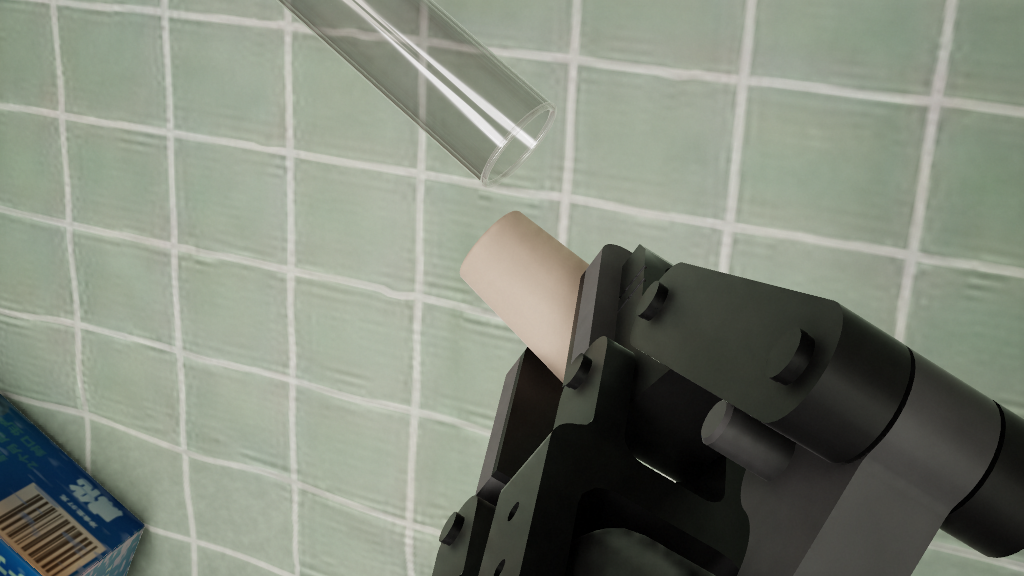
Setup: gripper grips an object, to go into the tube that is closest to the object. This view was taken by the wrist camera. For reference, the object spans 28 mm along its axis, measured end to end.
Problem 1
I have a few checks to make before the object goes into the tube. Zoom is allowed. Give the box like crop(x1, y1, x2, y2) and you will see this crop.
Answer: crop(310, 0, 680, 370)
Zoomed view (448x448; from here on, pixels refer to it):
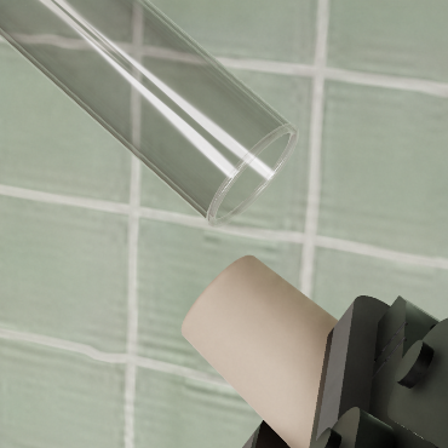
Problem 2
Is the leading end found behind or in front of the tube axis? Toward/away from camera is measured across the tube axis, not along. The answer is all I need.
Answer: In front
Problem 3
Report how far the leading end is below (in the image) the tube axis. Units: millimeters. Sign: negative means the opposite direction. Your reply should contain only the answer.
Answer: 16.6
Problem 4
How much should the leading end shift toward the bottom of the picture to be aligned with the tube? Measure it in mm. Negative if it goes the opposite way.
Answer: -16.6
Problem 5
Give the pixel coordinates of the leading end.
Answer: [215, 293]
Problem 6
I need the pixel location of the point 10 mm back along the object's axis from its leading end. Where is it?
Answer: [266, 338]
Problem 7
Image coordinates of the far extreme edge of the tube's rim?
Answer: [265, 189]
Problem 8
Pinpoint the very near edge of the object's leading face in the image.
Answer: [205, 286]
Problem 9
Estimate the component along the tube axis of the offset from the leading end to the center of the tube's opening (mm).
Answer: 8.8
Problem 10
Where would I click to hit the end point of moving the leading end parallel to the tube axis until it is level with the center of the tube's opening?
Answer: [171, 253]
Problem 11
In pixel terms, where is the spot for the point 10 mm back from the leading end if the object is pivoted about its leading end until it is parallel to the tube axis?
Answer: [266, 339]
